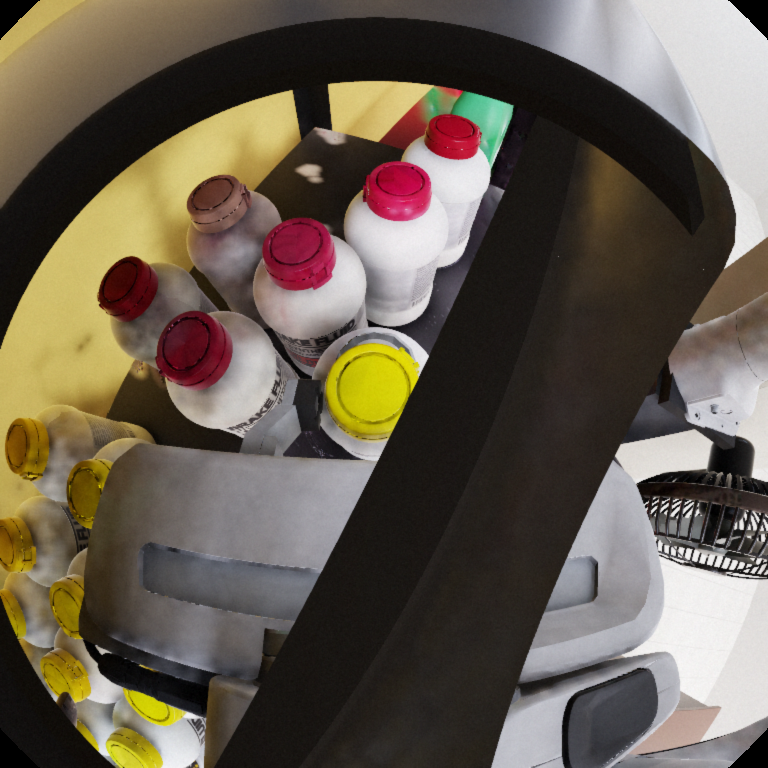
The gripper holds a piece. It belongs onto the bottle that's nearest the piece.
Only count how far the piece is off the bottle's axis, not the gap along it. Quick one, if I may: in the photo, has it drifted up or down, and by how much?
Down, 13.0 mm
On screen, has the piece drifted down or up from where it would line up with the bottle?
Down
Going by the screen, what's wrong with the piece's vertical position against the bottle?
It's low
